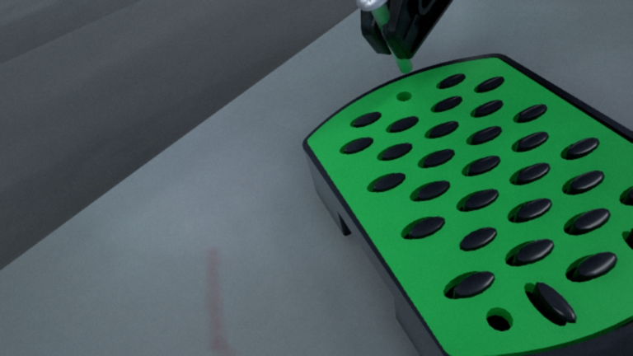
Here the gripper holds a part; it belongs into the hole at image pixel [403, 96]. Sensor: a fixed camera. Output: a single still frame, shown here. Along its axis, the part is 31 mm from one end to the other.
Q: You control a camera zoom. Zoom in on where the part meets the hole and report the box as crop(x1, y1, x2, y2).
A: crop(330, 0, 480, 150)
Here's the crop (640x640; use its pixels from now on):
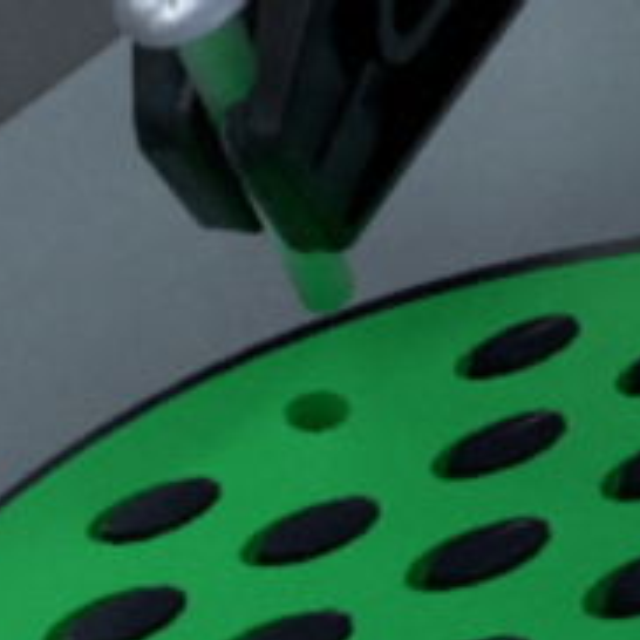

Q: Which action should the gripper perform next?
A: Tilt the part's rear end 13° right and 21° away from the camera, pivoting on its bottom. Move the part 1.0 mm left and 7.6 mm toward the camera. Then guide it straight in.

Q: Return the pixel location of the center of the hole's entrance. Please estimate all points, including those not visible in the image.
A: (316, 411)

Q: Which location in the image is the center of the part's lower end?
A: (327, 289)

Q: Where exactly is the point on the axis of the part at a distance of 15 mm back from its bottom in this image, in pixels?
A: (262, 151)

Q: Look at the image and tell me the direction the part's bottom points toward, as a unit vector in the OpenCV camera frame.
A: [0.43, 0.33, 0.84]

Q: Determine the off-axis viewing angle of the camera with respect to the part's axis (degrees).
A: 37

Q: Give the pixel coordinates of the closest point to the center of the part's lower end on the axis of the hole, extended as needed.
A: (313, 358)

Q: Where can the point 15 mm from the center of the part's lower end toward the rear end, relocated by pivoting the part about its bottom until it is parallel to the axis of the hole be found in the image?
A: (317, 78)

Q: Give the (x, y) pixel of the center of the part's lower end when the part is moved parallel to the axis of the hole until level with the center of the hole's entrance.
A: (329, 341)
